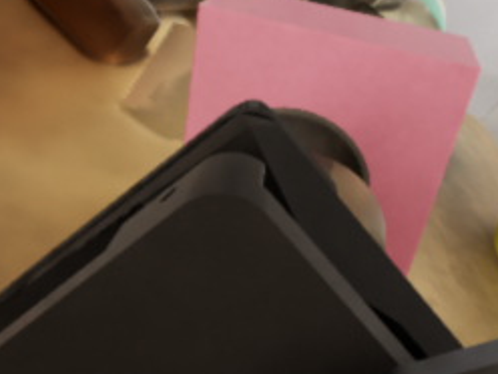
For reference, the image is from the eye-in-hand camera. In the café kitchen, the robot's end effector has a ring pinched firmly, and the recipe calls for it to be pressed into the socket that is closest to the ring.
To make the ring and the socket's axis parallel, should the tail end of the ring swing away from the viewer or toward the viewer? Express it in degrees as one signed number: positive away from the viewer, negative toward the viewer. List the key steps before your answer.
If it were straight, the ring would be seen about 36° from end-on
It's seen about 35° from end-on
Its tail end leans 36 - 35 = 1° toward the viewer, so its leading end points away from the viewer
Answer: 1

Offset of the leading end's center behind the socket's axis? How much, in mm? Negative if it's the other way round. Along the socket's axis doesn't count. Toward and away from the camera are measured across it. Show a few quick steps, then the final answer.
Leading end at [294, 229], socket at [288, 183]
Gap along the axis ≈ 40.8 mm
Pushed straight in, it lands at [313, 168]
Its miss has a component of 21.5 px toward the viewer
Scale that way ≈ 2.26 px/mm
Offset = 21.5 / 2.26 = 9.5 mm
Answer: -9.5

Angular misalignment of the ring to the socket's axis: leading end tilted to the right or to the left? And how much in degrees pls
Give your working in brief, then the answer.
Leading end at [294, 229]
10 mm back along its center line: [289, 248]
If it were straight, that would be at [288, 249]
The difference has a component of 0.6 px to the right
At about 3.39 px/mm, that's 0.6 / 3.39 = 0.2 mm
Its tail end leans asin(0.2 / 10) = 1° that way, so its leading end points to the left
Answer: Left, 1°

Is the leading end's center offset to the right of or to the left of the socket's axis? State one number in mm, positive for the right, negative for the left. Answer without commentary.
7.2

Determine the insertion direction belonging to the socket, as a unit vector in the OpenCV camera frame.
[0.19, -0.41, 0.89]

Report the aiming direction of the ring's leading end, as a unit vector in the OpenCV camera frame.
[0.17, -0.40, 0.90]

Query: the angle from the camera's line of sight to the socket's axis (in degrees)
31°
